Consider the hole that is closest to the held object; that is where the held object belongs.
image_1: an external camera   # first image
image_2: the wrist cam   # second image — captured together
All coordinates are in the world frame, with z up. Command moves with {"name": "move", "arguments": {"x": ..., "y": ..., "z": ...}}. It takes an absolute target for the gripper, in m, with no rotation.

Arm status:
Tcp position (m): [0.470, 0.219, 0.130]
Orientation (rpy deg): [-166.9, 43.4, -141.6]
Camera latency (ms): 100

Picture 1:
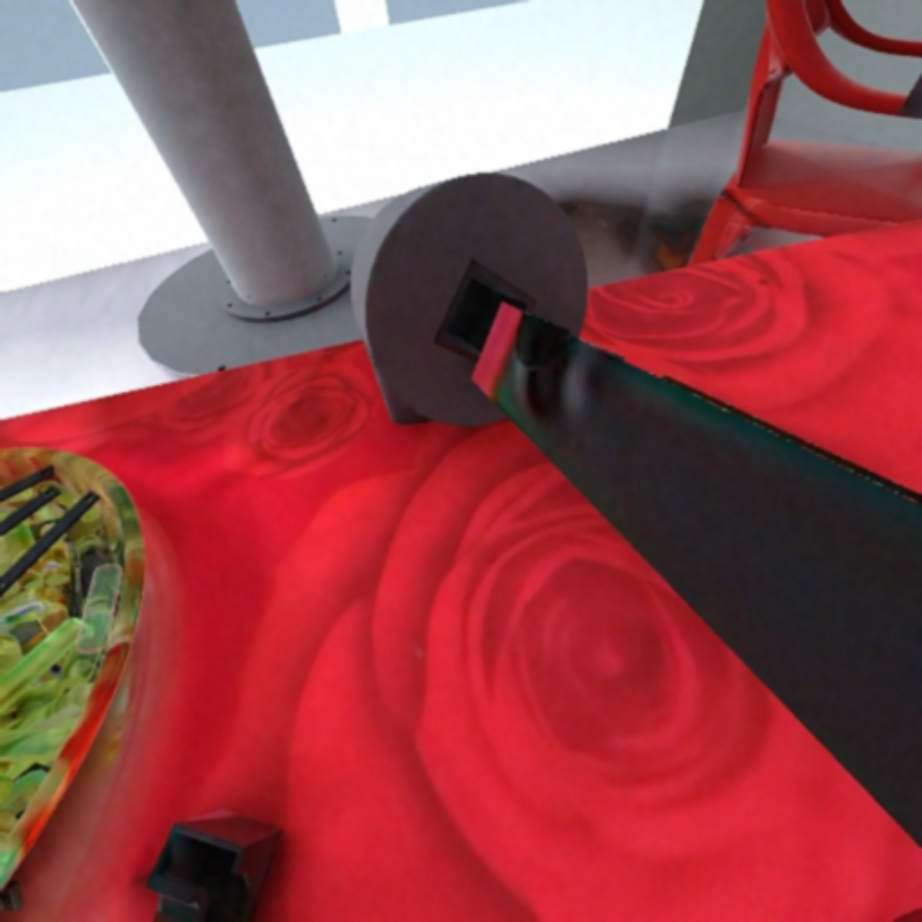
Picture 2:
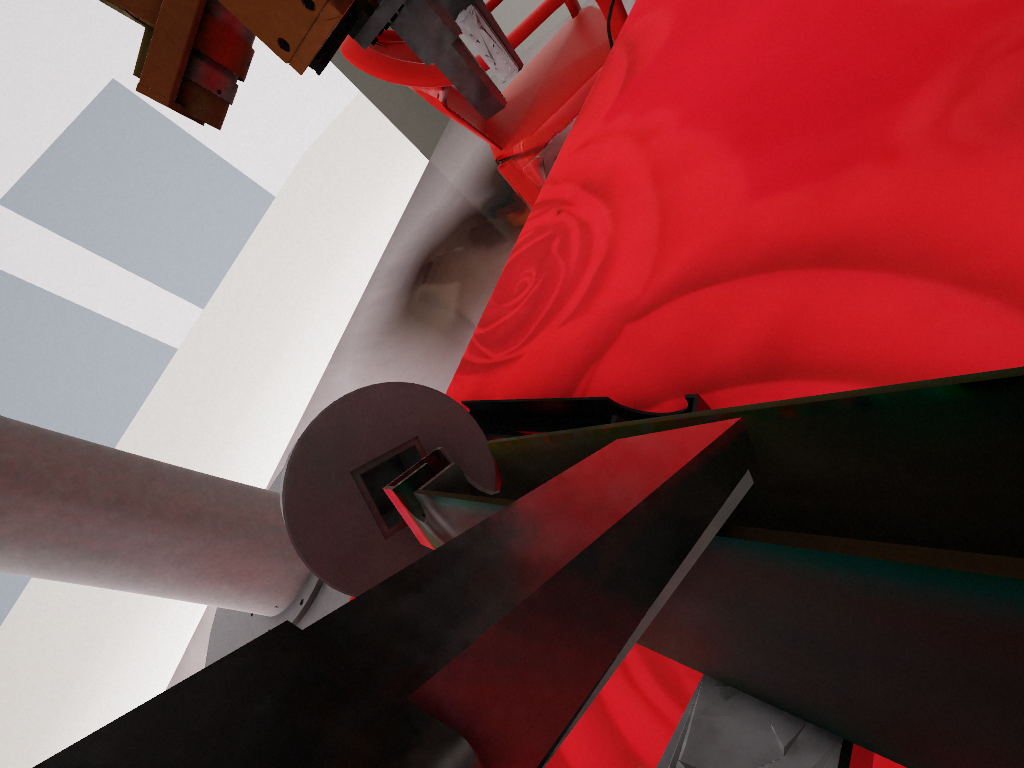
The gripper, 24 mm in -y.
{"name": "move", "arguments": {"x": 0.470, "y": 0.195, "z": 0.130}}
